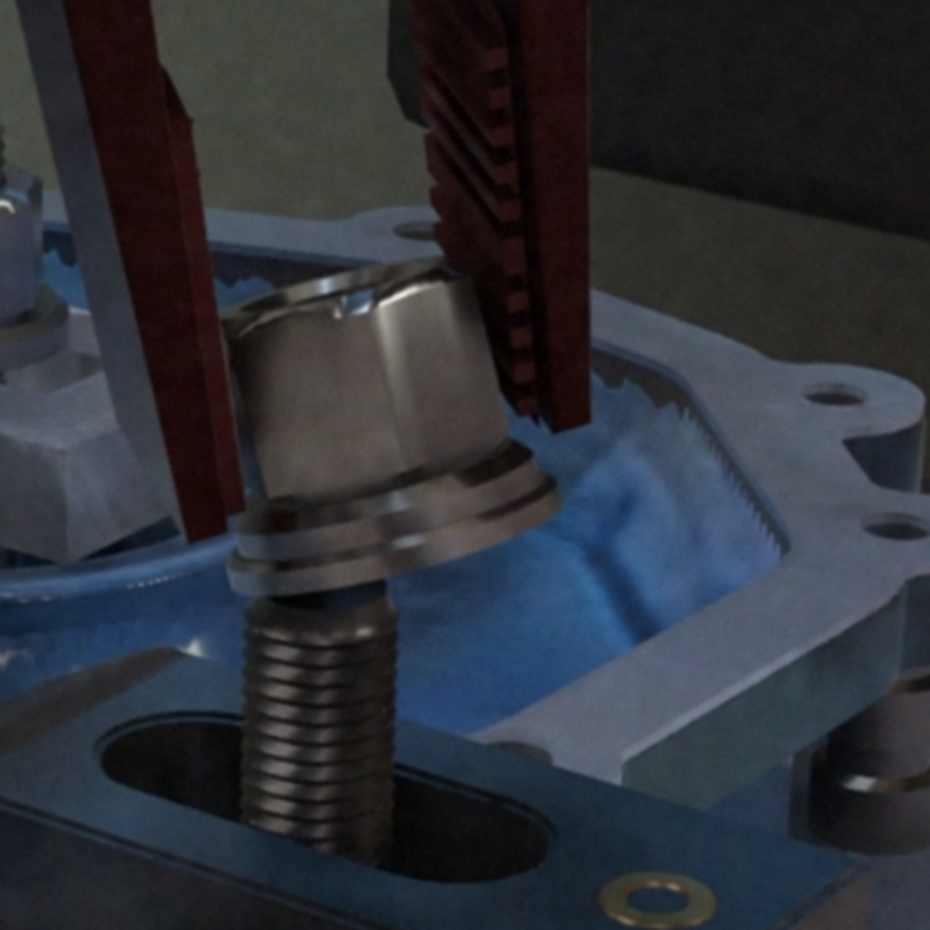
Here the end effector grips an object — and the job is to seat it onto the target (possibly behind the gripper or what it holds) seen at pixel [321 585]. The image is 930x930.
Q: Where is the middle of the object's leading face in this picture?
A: (397, 544)
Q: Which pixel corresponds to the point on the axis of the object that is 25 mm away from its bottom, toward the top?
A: (331, 287)
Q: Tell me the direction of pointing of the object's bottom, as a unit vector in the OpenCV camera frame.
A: [0.23, 0.95, 0.19]
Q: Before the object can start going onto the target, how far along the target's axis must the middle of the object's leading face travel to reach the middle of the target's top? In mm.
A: 5.6 mm
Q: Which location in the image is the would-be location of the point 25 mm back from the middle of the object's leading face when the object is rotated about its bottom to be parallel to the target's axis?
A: (405, 292)
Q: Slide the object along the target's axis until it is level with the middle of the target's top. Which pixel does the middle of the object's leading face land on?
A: (396, 600)
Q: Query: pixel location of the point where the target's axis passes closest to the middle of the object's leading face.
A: (323, 530)
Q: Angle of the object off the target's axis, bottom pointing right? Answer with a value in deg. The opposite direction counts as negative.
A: 15.8
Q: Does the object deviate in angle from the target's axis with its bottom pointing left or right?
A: right
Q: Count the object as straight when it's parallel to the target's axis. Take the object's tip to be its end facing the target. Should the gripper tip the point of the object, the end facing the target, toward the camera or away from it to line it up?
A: Away from it
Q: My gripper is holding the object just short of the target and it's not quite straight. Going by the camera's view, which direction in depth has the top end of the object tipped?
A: Away from the camera
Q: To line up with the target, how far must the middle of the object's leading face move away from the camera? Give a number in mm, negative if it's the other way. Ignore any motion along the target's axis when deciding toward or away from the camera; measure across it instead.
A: 3.2
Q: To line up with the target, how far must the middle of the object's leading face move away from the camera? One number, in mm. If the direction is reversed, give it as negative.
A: 3.2
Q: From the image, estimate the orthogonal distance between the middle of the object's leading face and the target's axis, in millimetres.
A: 7.7 mm
